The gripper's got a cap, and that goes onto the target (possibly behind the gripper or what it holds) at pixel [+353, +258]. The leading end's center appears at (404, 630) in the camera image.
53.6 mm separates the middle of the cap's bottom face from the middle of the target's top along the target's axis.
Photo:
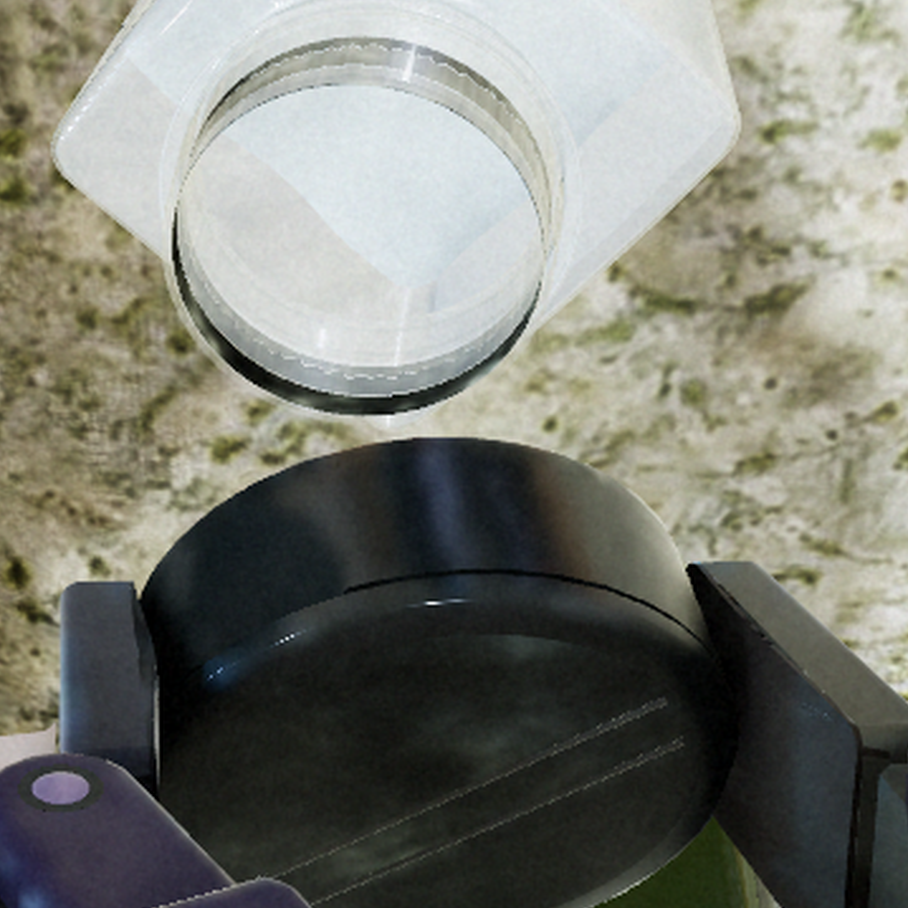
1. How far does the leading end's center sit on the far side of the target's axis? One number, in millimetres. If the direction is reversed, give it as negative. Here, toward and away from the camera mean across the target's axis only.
12.4
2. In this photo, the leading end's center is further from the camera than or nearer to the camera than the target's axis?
further
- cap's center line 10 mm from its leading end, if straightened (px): (396, 697)
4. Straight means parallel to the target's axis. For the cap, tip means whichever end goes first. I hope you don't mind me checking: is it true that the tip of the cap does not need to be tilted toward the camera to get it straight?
Yes
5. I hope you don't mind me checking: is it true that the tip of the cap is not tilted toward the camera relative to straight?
No
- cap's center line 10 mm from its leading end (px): (421, 713)
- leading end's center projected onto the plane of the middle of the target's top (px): (434, 359)
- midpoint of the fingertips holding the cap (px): (405, 653)
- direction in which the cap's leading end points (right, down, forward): [-0.04, -0.64, 0.76]
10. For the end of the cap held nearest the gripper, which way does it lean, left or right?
right
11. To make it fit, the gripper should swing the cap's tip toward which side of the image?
Right
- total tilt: 18°
